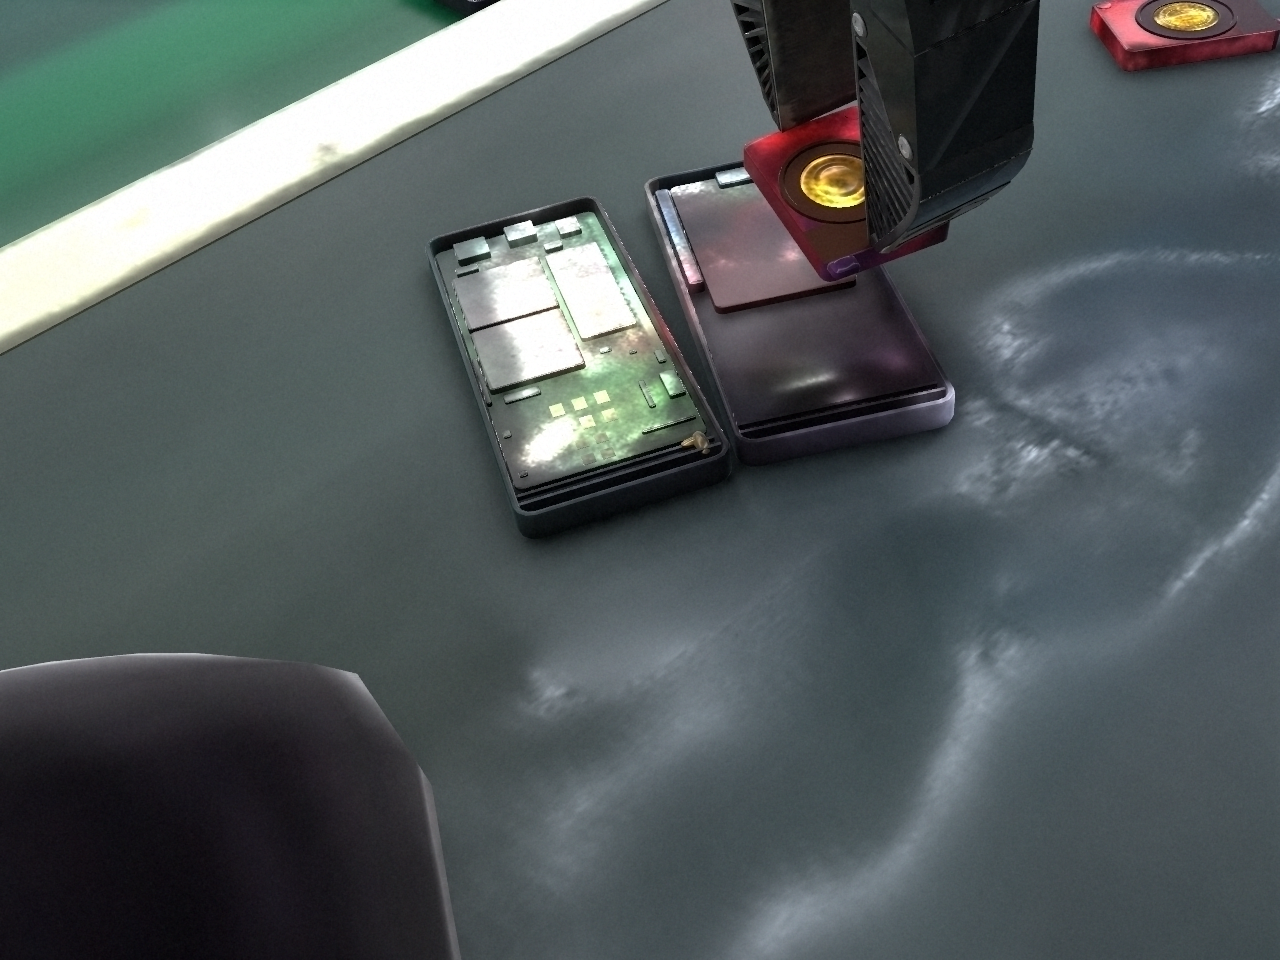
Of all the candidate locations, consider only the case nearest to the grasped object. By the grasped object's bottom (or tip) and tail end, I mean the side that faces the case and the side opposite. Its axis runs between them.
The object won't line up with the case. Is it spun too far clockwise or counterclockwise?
It's spun 10° too far counterclockwise.
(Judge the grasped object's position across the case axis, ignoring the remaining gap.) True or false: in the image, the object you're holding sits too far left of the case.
False
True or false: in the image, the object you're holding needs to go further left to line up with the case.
True
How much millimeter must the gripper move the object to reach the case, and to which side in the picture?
15.2 mm to the left
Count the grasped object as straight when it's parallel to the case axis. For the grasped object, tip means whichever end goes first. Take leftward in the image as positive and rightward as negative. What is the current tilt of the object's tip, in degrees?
2°
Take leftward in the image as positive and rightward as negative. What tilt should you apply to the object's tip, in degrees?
-2°
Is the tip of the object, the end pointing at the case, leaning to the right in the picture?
No
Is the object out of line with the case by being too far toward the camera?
No
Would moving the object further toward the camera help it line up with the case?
Yes
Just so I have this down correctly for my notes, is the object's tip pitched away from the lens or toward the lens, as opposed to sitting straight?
Away
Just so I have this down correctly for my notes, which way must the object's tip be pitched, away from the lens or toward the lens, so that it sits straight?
Toward
